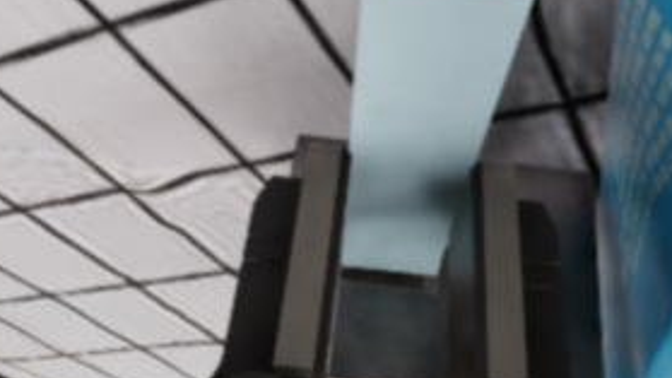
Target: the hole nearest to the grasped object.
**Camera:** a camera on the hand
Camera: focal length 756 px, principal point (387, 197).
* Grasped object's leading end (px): (388, 262)
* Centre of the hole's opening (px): (370, 267)
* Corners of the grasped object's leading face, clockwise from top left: (341, 249), (437, 260), (436, 276), (339, 265)
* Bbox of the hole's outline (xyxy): [310, 244, 429, 290]
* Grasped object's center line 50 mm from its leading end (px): (420, 113)
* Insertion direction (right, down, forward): [-0.07, 0.53, 0.84]
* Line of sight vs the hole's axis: 27 deg
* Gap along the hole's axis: 2.1 mm
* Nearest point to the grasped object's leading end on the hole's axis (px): (371, 262)
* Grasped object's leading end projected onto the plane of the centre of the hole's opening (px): (388, 267)
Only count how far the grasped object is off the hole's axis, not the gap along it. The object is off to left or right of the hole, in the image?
Right
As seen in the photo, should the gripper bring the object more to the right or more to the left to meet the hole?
It should bring it more to the left.
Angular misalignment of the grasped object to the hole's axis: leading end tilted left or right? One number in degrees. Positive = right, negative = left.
-1
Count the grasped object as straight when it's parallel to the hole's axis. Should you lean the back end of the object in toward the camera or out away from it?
away
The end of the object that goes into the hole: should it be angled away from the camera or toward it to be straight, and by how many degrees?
Toward the camera, 2°
